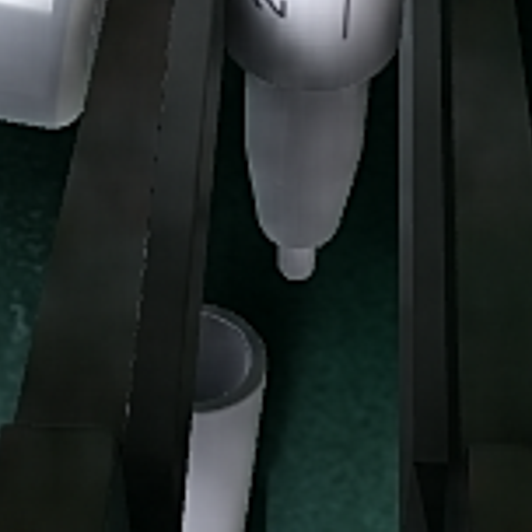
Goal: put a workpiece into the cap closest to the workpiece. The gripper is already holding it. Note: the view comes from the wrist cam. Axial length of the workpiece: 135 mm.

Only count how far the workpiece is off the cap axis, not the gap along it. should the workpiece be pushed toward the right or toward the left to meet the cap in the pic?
toward the left

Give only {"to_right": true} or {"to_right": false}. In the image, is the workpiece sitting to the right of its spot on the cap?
{"to_right": true}

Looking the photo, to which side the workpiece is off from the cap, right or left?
Right

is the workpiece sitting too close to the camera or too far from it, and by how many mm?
too close to the camera, 5.0 mm

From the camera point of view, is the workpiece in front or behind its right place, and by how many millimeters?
In front, 5.0 mm

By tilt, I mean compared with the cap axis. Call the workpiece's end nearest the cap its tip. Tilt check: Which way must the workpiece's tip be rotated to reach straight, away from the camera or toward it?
The tip must be rotated 12° toward the camera.

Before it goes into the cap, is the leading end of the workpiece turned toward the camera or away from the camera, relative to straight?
away

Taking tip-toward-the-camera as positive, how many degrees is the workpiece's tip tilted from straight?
-12 degrees

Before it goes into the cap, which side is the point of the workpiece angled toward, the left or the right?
It's angled toward the right.

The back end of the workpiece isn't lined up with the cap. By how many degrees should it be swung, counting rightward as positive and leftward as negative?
+3°

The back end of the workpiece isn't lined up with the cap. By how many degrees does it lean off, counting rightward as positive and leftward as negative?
-3°
